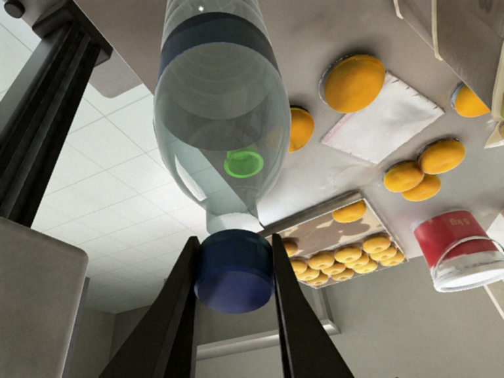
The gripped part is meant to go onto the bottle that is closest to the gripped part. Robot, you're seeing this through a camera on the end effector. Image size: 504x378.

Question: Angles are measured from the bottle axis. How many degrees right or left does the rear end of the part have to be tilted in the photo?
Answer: 6° right.
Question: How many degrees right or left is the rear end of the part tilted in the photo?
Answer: 6° left.
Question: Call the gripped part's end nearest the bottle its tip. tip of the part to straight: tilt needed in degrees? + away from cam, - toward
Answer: -17°
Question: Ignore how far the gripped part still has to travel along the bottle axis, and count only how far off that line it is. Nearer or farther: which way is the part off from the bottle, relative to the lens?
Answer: Farther
